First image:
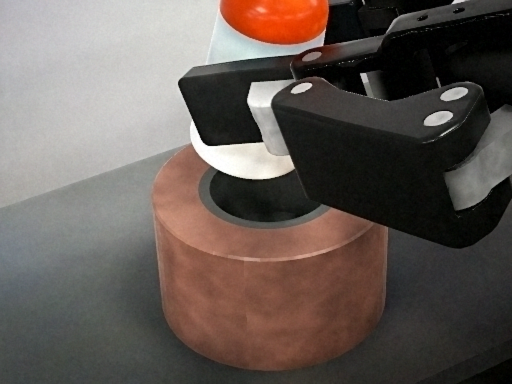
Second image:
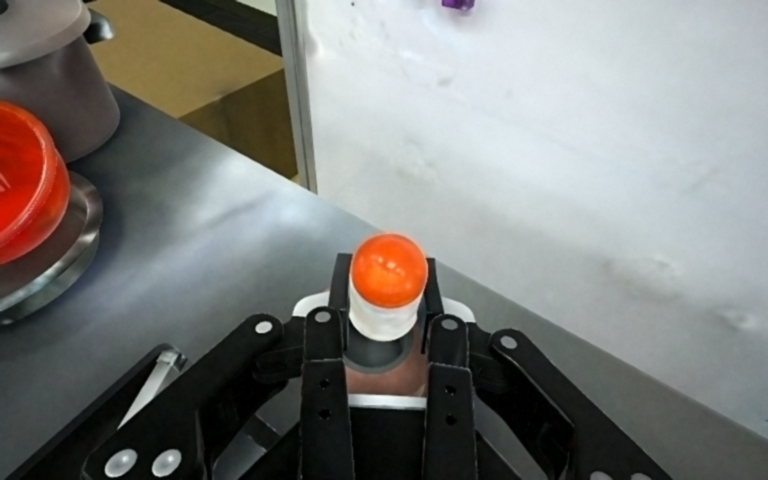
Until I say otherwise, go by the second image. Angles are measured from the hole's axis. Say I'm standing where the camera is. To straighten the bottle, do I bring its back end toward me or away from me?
Away
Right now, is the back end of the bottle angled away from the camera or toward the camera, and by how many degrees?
Toward the camera, 13 degrees
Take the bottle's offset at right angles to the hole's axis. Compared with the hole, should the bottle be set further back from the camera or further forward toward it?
Further forward
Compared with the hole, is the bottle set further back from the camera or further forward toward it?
Further back
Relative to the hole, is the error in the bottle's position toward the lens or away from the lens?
Away from the lens
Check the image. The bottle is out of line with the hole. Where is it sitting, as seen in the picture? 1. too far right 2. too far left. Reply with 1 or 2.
1
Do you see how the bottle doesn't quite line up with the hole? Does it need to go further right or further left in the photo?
It needs to go further left.
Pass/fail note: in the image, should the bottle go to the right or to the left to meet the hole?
To the left
